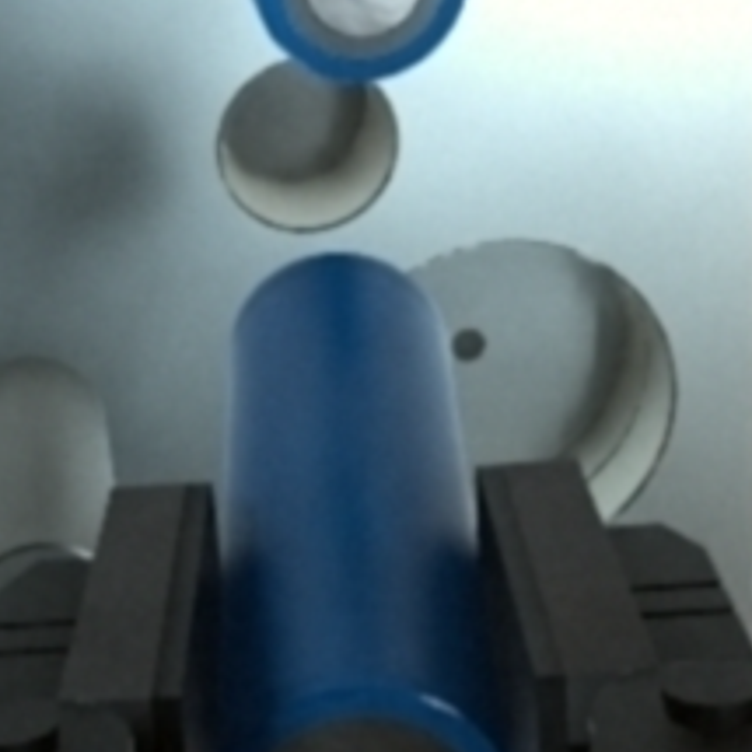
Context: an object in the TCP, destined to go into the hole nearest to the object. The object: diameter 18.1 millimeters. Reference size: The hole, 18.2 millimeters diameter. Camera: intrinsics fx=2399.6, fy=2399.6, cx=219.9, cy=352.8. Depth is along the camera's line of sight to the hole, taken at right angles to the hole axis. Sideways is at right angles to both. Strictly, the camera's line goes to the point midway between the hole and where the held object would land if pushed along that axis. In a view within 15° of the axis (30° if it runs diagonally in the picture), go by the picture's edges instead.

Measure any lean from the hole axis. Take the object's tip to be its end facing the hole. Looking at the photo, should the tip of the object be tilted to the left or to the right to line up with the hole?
To the left.

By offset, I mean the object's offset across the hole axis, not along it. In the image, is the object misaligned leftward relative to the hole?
Yes

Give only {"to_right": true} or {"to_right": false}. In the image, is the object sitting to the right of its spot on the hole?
{"to_right": false}

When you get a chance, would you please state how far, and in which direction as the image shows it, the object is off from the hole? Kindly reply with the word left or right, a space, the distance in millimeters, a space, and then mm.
left 4.9 mm
